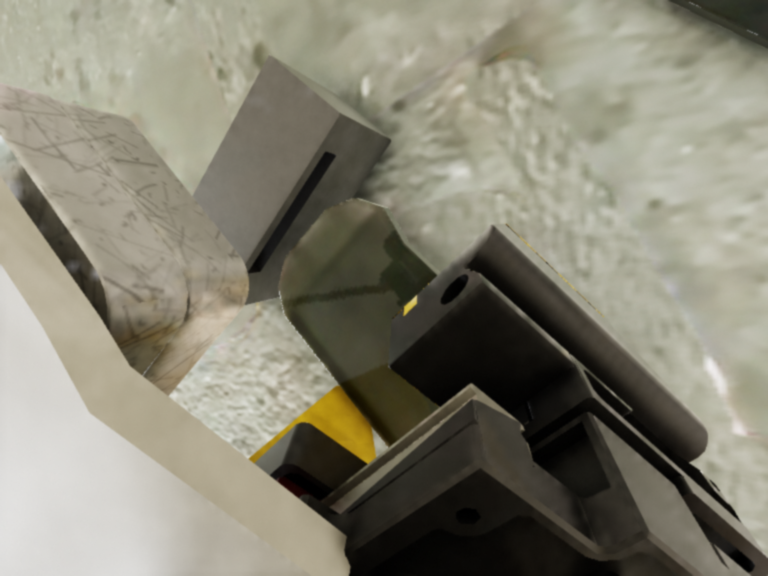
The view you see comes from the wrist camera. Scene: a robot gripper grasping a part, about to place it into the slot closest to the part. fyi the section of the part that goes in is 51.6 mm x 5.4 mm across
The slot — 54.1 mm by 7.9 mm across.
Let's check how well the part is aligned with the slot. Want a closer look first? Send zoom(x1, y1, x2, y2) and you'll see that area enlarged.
zoom(240, 140, 510, 410)
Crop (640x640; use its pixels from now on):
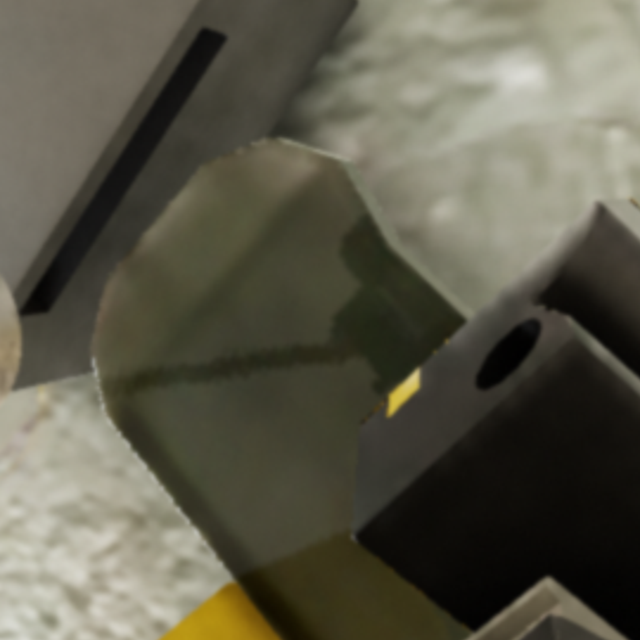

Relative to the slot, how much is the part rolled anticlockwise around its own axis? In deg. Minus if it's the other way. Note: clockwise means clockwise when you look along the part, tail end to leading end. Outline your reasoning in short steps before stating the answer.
Across its leading end, its midline runs from (105, 289) to (214, 153)
Matched to the slot, that would run from (104, 289) to (215, 153)
So it's rolled about 1° anticlockwise
Answer: 1

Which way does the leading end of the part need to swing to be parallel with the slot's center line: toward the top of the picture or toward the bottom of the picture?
Down

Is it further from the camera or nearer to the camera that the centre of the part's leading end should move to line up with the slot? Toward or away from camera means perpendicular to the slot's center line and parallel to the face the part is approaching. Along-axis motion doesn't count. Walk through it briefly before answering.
Leading end at (158, 223), slot at (119, 180)
Gap along the axis ≈ 7.1 mm
Pushed straight in, it lands at (127, 194)
Its miss has a component of 15.6 px further from the camera
Scale that way ≈ 2.98 px/mm
Offset = 15.6 / 2.98 = 5.2 mm
Answer: Nearer

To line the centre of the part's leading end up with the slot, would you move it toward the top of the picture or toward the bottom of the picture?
Up

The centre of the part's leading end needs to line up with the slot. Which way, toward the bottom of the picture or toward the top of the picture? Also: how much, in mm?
0.7 mm up

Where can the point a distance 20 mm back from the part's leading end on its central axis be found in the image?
(239, 316)

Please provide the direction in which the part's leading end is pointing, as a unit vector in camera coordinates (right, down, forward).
[-0.65, -0.73, 0.20]

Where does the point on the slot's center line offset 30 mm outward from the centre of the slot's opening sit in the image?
(257, 310)

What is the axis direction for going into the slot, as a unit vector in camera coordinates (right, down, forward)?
[-0.72, -0.66, 0.21]

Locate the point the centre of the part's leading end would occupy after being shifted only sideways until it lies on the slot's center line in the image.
(151, 210)

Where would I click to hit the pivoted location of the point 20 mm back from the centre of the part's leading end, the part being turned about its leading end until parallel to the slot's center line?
(248, 307)
